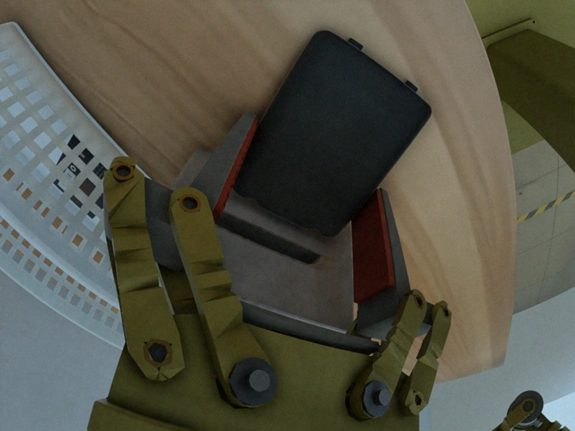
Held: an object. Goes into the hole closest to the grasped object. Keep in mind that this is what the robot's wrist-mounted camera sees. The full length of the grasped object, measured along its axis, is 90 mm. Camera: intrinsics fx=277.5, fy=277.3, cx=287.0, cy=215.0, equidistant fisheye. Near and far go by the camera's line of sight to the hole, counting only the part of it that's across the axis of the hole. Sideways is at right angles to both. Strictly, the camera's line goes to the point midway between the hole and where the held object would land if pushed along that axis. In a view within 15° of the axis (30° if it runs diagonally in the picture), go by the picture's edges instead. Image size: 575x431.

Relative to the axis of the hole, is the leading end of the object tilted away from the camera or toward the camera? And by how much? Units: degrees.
toward, 14 degrees
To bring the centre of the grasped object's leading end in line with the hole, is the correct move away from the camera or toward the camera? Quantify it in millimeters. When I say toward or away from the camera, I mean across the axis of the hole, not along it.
toward, 18 mm
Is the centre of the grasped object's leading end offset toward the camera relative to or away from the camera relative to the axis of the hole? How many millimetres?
away, 18 mm
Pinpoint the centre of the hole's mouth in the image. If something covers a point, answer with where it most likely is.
(259, 236)
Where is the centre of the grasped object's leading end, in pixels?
(282, 217)
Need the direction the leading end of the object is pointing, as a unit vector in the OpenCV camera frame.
[-0.50, 0.73, 0.46]
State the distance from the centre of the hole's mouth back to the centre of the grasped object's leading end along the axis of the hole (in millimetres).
2 mm
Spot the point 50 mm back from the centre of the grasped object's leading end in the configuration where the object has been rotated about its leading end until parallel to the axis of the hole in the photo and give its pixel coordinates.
(339, 146)
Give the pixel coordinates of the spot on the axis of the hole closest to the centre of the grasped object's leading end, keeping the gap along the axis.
(261, 234)
